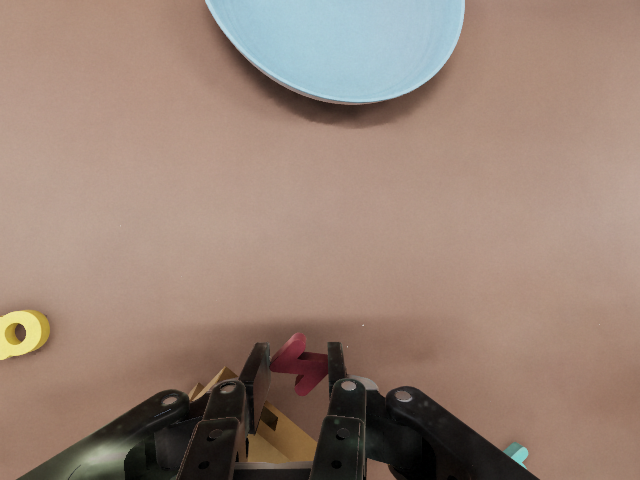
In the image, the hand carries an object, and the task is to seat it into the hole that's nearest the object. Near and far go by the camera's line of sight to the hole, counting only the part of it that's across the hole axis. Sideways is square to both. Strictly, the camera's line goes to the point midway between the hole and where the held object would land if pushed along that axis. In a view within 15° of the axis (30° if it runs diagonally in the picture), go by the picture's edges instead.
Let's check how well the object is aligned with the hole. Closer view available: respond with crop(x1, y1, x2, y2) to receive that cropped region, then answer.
crop(220, 340, 340, 460)
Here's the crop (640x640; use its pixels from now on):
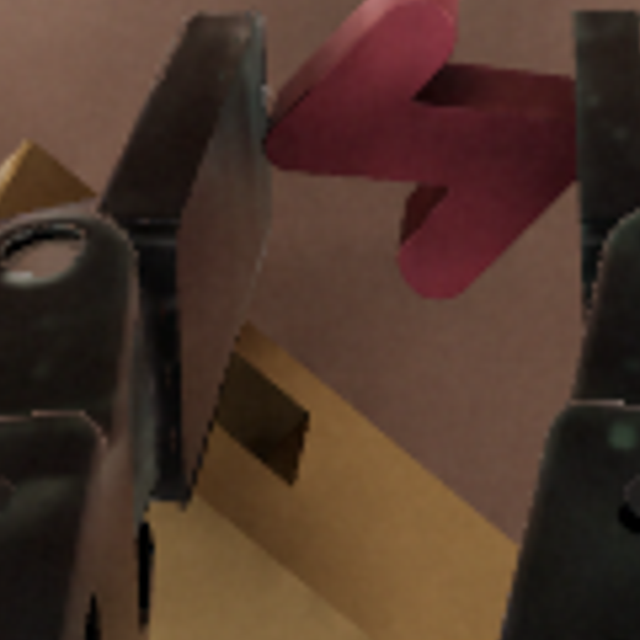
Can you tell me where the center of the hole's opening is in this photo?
(198, 364)
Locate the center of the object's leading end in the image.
(350, 209)
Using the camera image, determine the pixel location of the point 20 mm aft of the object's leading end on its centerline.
(491, 62)
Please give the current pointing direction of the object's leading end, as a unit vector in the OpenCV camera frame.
[-0.67, 0.73, 0.12]
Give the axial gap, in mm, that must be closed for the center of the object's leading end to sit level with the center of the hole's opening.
15.6 mm
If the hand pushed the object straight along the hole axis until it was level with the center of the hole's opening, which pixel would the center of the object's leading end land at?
(242, 317)
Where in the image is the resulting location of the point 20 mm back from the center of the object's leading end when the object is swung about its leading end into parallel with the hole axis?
(492, 65)
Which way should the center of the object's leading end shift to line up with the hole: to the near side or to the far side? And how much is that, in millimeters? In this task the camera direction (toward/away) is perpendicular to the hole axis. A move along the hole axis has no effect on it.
near side, 9.5 mm
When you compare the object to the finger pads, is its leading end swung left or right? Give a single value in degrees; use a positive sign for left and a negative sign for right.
44.0
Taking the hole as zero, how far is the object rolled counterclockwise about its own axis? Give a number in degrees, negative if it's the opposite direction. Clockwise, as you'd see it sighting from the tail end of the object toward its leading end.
0.6
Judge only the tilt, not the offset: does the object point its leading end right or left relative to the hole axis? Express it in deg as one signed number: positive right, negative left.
0.7
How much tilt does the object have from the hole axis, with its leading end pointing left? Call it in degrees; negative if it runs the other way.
-0.7
